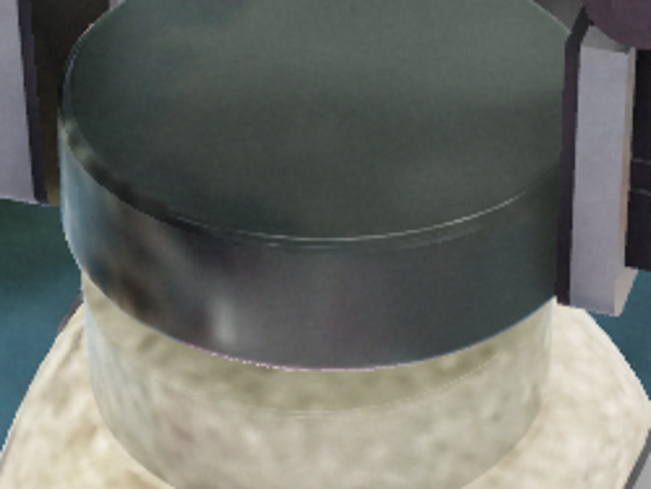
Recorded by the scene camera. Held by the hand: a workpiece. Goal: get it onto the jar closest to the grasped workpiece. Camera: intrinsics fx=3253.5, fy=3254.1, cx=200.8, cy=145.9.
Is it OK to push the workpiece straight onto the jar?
No. Tilt the workpiece's back end 5° nearer to the camera, pivoting on its bottom. Shift the workpiece 0.0011 m to the left and 0.0013 m nearer to the camera. Then slide it straight on.
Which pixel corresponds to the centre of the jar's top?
(317, 251)
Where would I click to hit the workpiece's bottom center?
(326, 211)
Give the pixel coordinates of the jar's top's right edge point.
(557, 249)
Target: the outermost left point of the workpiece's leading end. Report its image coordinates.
(62, 210)
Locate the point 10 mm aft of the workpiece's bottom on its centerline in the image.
(327, 139)
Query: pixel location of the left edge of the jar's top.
(78, 253)
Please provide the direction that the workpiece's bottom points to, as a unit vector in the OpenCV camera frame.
[0.01, 0.82, 0.57]
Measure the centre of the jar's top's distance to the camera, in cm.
37.5 cm
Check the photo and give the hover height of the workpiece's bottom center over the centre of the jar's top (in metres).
0.0049
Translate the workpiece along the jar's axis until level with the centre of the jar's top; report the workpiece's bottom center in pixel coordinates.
(327, 243)
